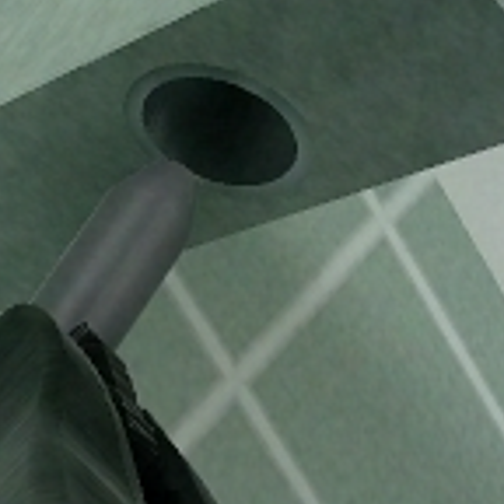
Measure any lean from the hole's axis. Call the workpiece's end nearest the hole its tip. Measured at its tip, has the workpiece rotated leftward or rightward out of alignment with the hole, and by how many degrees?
Rightward, 11.3°

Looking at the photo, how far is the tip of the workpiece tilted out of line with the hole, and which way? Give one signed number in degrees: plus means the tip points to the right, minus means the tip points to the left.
11.3°

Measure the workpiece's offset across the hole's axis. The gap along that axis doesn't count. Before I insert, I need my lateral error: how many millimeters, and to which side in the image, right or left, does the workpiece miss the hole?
1.9 mm, left

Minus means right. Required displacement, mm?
-1.9 mm

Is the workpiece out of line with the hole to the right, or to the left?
left

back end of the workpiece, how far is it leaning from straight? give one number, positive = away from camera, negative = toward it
+7.7°

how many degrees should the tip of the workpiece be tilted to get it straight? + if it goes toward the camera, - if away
-7.7°

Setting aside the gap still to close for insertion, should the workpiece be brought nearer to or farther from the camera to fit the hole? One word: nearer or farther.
nearer

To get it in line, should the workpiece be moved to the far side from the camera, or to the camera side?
To the camera side, 1.7 mm.

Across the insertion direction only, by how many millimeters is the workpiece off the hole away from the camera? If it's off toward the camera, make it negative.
+1.7 mm
